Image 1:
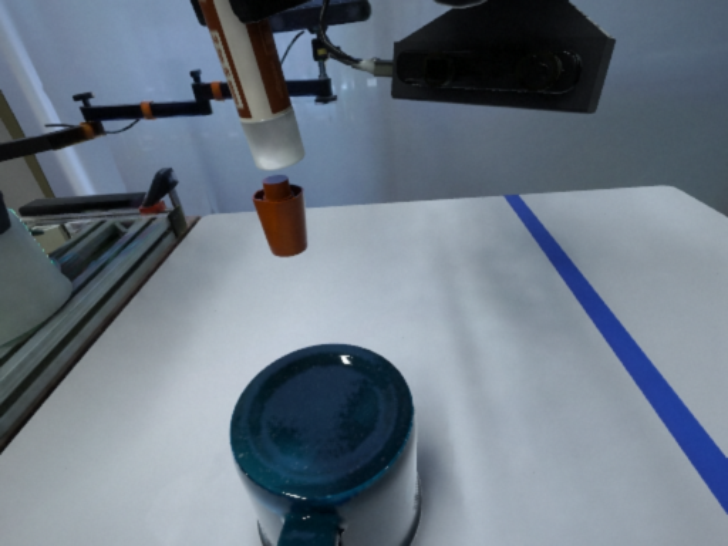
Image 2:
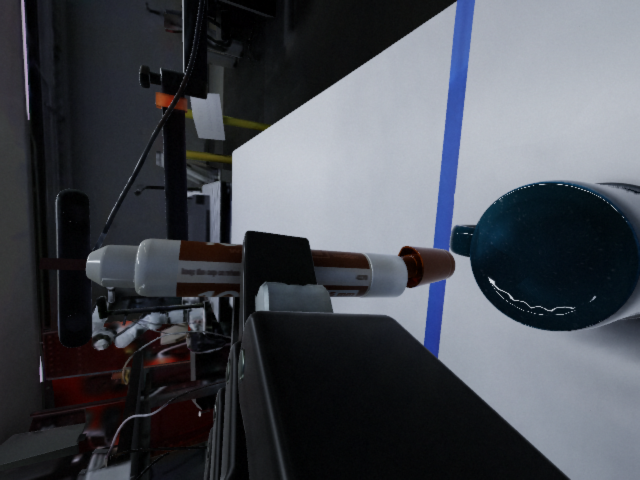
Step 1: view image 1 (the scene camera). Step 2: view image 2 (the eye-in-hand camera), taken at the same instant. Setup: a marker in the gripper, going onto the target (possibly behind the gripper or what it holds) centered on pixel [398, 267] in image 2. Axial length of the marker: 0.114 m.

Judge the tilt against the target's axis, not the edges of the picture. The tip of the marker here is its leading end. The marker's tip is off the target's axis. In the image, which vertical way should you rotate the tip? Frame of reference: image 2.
Up

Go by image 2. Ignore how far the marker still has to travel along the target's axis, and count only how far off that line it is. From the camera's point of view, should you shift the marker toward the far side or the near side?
The far side

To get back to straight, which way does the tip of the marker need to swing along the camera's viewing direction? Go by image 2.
Away from the camera

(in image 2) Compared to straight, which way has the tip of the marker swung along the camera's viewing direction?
Toward the camera

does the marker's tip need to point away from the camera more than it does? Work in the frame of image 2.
yes

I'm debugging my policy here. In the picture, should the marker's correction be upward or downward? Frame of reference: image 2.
Upward

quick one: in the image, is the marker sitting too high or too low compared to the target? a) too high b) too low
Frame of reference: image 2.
b

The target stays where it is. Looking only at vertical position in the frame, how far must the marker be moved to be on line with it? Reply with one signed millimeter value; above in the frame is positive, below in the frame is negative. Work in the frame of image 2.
+3.4 mm
